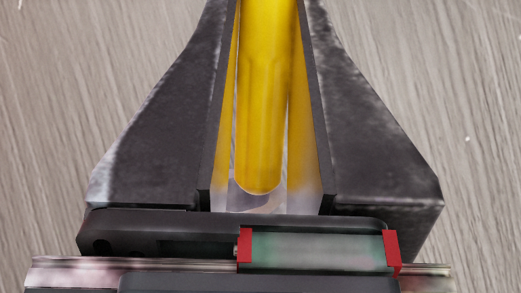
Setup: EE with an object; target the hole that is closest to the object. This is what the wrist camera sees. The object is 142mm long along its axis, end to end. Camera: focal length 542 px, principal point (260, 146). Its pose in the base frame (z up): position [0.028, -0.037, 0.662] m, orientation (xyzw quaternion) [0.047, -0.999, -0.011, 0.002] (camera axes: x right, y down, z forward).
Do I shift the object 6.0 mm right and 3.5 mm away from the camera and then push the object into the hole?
No. That move goes the wrong way. Tilt the object's back end 4° left and 4° towards the camera, pivoting on its leading end. Shift the object 6.0 mm left and 3.5 mm away from the camera. Then slide it straight in.
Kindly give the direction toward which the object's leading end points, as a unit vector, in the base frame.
[-0.04, 0.91, -0.41]
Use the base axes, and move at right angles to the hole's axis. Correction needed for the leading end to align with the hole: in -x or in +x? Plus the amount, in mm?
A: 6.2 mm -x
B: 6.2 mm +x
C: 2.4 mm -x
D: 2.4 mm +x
B
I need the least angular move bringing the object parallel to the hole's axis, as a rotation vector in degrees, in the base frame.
[-4, 1, 3]
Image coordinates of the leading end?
(257, 191)
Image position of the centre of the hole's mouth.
(240, 193)
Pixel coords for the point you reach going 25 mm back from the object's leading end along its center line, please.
(260, 124)
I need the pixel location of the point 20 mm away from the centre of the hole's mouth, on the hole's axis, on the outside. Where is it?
(237, 142)
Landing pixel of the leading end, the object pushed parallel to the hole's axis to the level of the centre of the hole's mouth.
(257, 198)
